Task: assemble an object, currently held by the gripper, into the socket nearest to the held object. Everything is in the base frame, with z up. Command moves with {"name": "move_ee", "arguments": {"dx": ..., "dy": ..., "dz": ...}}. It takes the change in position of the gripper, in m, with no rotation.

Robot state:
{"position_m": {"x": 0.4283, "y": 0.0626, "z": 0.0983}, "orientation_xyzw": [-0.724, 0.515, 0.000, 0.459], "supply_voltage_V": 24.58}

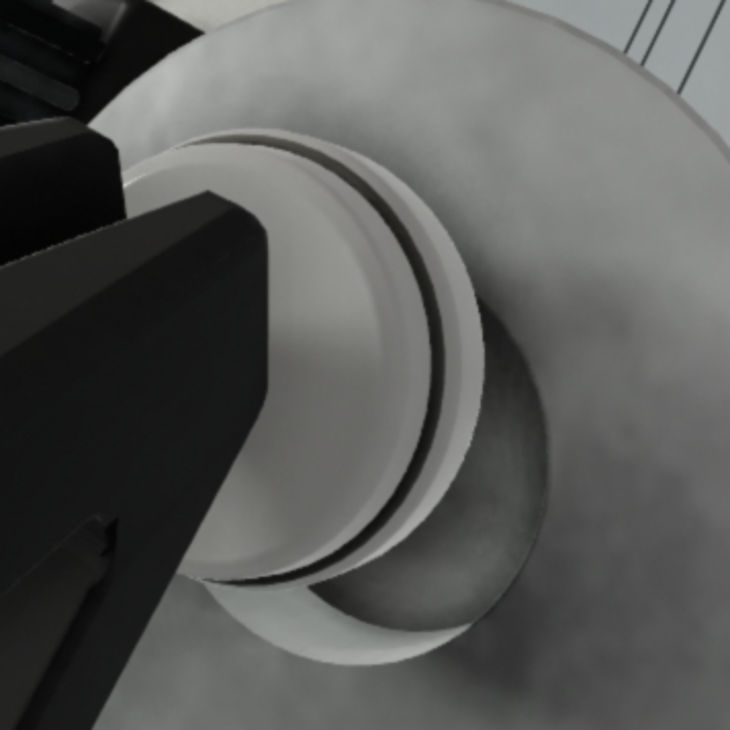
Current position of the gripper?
{"x": 0.4283, "y": 0.0626, "z": 0.0983}
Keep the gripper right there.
{"name": "move_ee", "arguments": {"dx": 0.0000, "dy": 0.0000, "dz": 0.0000}}
